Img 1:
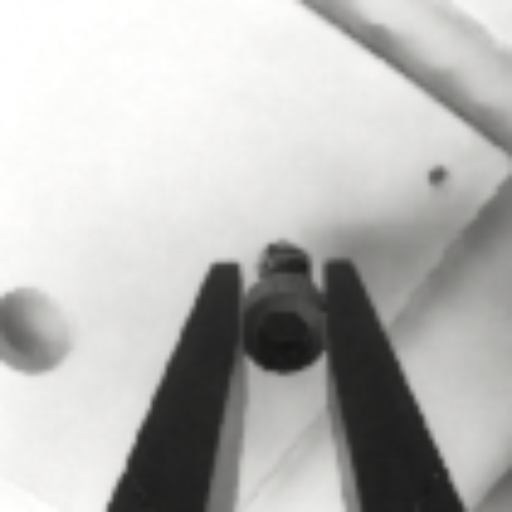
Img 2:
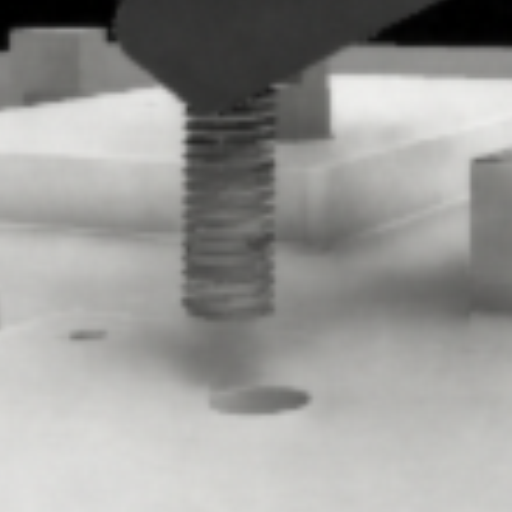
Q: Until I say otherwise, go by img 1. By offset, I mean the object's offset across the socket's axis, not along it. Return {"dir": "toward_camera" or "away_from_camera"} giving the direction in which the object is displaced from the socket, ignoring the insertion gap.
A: {"dir": "toward_camera"}
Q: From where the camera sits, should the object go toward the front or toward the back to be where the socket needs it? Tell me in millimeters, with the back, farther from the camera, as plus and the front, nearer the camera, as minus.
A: +3 mm
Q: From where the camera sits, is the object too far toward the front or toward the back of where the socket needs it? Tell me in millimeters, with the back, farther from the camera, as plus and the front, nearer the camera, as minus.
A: -3 mm
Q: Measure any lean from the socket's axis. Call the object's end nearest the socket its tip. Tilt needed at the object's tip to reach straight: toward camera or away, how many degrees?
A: Away, 2°
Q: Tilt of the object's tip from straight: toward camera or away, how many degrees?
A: Toward, 2°
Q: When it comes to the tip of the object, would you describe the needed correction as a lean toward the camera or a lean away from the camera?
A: Away
